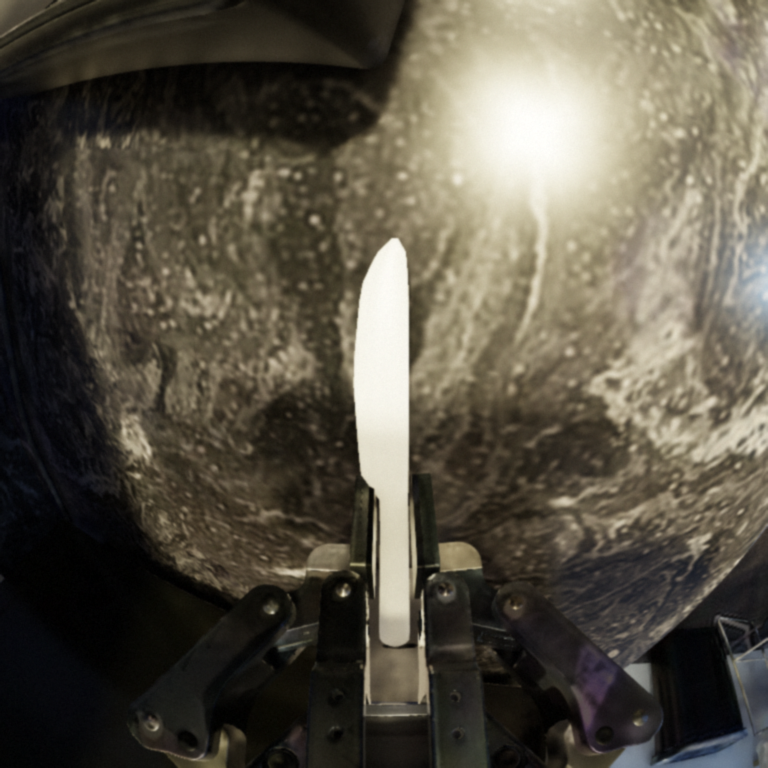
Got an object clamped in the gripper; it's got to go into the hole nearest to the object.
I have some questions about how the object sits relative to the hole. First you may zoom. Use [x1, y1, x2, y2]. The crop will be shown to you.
[330, 560, 430, 660]
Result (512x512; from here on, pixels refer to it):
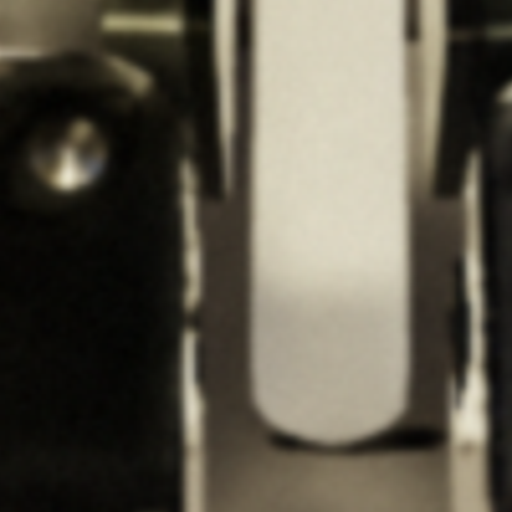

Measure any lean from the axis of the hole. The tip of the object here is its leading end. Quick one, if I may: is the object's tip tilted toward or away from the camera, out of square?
Toward

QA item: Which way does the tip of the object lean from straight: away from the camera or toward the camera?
The tip leans 10.3° toward the camera.

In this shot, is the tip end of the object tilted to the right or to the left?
It's tilted to the left.

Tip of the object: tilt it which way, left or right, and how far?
4.8° to the right

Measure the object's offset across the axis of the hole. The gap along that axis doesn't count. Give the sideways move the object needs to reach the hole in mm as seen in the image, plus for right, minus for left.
+2 mm

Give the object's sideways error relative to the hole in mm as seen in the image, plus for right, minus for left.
-2 mm
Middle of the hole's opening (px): (357, 441)
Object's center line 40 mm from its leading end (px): (318, 125)
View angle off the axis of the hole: 25.4°
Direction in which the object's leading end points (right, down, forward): [0.04, 0.96, 0.26]
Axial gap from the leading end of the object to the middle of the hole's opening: 1 mm
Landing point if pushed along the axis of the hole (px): (332, 440)
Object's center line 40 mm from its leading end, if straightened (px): (285, 205)
